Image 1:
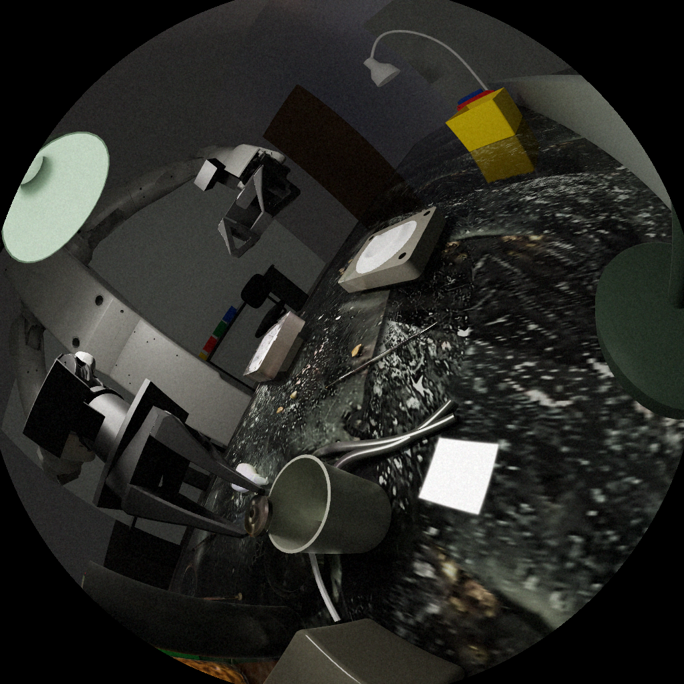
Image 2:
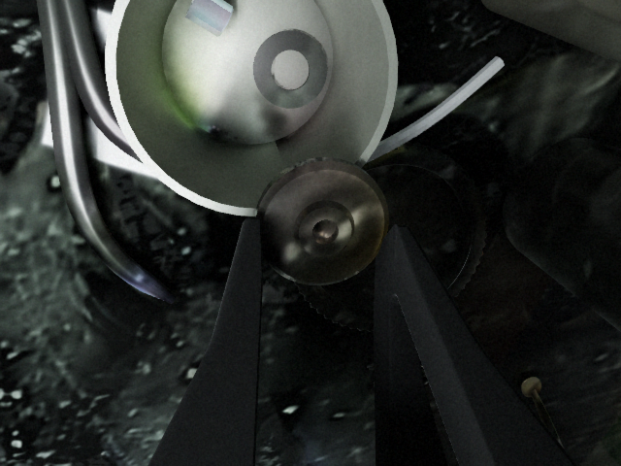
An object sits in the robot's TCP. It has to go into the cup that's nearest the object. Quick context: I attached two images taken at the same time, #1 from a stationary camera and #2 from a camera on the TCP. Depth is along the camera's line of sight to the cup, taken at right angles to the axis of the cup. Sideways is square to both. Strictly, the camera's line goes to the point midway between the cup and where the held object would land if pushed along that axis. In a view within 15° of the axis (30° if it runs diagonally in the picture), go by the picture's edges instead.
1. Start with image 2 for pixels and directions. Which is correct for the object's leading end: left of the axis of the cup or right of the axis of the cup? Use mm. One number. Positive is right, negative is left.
+0.9

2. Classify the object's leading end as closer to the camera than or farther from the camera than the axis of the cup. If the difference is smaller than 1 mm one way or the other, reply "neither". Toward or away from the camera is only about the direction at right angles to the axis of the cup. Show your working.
Image 2: leading end at (320, 219), cup at (257, 82)
Image 1: leading end at (261, 516), cup at (293, 502)
Let g be the gap along the axis, d the offset away from image 2's camera, and s the offset to the right in image 2
s ≈ 0.9 mm
In image 2 it looks 33.8 mm out along the axis: 0.12 g + 0.99 d - 0.03 s = 33.8
In image 1 it looks 17.2 mm out along the axis: 0.83 g + 0.5 d - 0.24 s = 17.2
Solving: g = 0.4 mm, d = 34.1 mm
=> farther
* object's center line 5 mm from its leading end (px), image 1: (254, 514)
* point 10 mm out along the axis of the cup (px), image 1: (278, 498)
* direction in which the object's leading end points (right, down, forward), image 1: [0.71, 0.55, 0.44]
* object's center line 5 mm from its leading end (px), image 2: (323, 228)
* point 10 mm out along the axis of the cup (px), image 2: (260, 88)
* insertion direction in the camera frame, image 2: [-0.14, -0.40, 0.91]
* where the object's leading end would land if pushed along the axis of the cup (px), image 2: (320, 219)
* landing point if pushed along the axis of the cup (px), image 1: (262, 516)
